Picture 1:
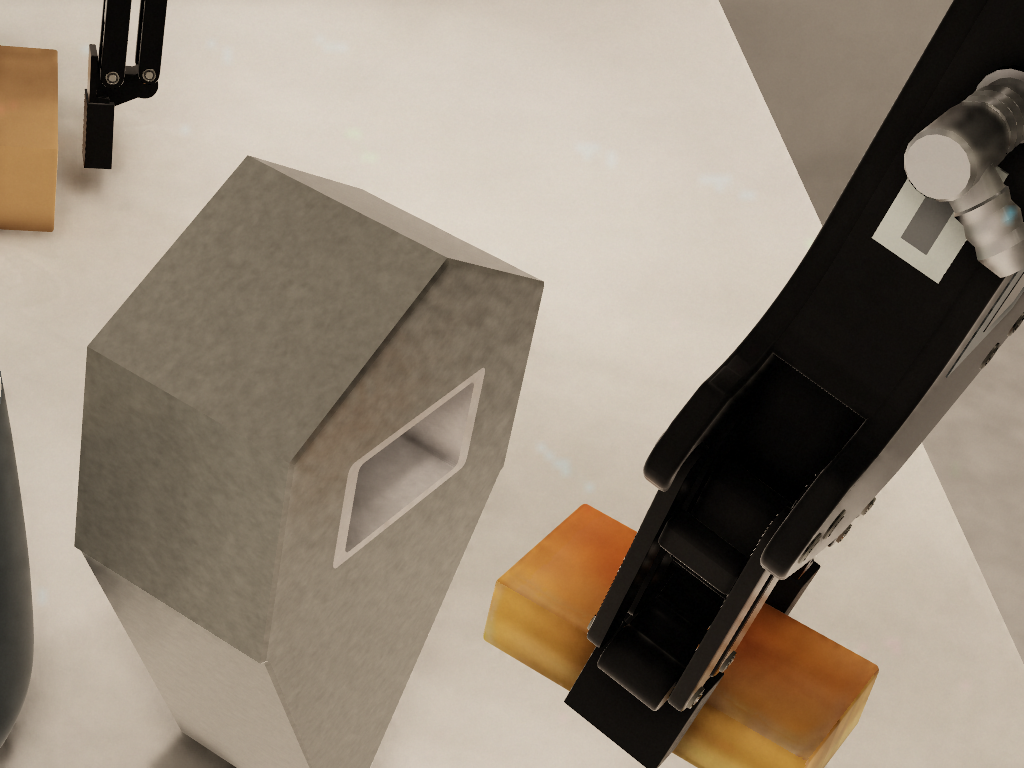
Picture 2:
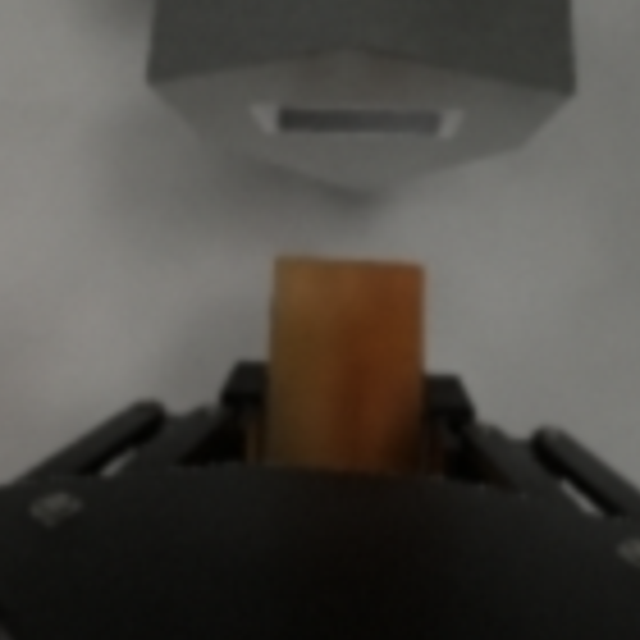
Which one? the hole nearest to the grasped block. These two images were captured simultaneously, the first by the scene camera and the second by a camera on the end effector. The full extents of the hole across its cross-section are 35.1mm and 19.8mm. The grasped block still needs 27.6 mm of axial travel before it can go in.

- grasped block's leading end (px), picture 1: (532,568)
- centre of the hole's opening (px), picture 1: (411,465)
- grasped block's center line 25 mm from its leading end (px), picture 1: (655,639)
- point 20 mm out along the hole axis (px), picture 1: (504,518)
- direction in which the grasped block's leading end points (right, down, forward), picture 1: [-0.82, -0.44, 0.35]
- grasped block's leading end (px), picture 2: (349,261)
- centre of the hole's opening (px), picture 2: (355,122)
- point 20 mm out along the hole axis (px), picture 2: (352,219)
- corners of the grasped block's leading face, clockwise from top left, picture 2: (273,255), (425,263), (419,266), (282,259)
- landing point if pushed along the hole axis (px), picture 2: (353,129)
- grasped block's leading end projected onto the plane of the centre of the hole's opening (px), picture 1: (404,495)

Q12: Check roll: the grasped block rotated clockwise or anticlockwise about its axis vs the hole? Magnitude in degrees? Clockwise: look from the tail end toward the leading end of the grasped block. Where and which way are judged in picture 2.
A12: 0 degrees

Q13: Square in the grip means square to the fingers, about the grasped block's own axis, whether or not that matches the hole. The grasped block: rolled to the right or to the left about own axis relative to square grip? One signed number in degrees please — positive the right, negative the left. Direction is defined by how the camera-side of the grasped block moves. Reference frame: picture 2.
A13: -1

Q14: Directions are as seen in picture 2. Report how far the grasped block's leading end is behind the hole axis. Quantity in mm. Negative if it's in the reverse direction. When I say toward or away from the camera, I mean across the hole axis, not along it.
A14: 6

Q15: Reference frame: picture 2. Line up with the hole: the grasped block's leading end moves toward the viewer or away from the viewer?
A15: toward

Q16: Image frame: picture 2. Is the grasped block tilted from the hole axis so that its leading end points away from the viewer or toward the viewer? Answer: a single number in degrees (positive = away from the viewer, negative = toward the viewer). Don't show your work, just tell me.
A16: 0

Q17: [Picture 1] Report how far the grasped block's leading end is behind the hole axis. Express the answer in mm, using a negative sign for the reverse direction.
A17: 4

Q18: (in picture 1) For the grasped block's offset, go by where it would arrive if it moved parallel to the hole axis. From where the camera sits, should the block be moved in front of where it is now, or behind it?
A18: in front

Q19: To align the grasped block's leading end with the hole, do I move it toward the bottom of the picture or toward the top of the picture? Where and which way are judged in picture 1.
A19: up

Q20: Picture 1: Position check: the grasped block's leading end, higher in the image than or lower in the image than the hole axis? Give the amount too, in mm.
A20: 5 mm lower
